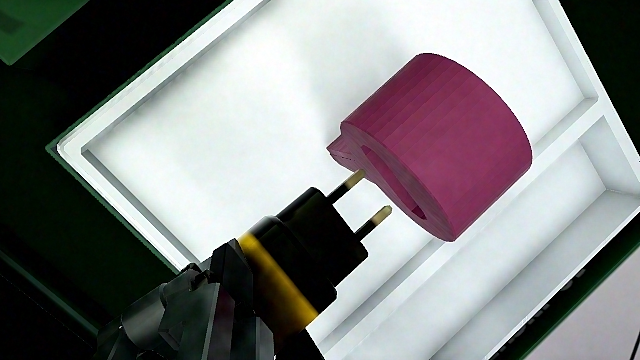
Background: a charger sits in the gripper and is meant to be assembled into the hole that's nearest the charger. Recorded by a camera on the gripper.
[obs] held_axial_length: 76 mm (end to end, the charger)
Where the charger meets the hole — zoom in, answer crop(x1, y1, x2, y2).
crop(230, 110, 470, 350)
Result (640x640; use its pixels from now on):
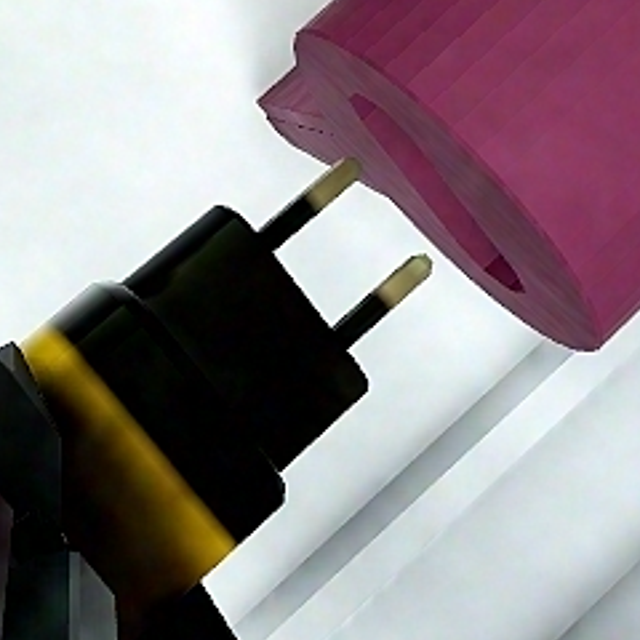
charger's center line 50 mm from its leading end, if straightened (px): [134, 450]

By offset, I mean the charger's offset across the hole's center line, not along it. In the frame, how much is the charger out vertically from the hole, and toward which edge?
2.6 mm, toward the top edge

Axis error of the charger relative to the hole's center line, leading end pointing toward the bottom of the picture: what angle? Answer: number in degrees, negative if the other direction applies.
1
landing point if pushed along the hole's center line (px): [424, 182]
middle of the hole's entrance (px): [436, 195]
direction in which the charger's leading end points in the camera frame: [0.75, -0.63, 0.22]
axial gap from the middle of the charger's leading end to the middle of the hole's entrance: 6.3 mm

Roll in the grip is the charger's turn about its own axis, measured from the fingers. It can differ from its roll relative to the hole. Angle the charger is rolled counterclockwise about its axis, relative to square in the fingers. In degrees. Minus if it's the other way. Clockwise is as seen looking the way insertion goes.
6
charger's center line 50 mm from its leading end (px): [127, 444]

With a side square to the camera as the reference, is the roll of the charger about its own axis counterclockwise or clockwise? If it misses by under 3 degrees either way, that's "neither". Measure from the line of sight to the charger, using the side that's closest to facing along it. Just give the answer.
clockwise
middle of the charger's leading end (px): [393, 211]

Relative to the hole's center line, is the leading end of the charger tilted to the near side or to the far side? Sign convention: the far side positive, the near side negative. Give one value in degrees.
7

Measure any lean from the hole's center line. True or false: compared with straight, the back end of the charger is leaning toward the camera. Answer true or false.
true
